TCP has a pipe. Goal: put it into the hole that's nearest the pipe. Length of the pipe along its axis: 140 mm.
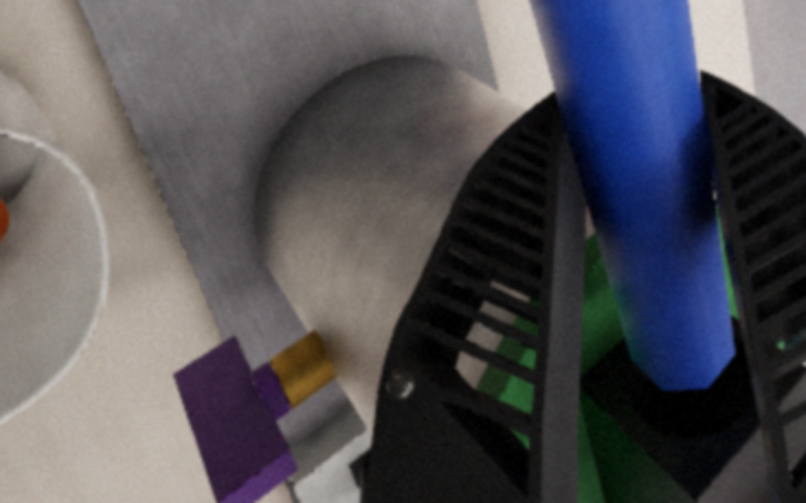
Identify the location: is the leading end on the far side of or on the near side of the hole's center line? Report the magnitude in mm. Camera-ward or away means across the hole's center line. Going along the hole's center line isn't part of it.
Near side, 2.4 mm
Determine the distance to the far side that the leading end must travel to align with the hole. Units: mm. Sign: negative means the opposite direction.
2.4
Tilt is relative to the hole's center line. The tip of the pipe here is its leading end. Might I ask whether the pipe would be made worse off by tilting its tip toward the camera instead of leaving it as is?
No
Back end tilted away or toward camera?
toward
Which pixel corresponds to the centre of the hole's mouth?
x=689, y=375
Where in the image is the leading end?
x=681, y=338
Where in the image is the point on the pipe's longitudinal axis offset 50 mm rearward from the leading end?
x=652, y=195
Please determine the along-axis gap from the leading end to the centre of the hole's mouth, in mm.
13.7 mm
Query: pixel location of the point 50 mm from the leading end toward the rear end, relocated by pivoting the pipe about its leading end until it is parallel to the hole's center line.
x=647, y=145
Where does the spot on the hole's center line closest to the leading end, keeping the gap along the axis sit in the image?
x=681, y=328
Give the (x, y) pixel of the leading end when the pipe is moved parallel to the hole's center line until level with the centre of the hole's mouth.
x=690, y=384
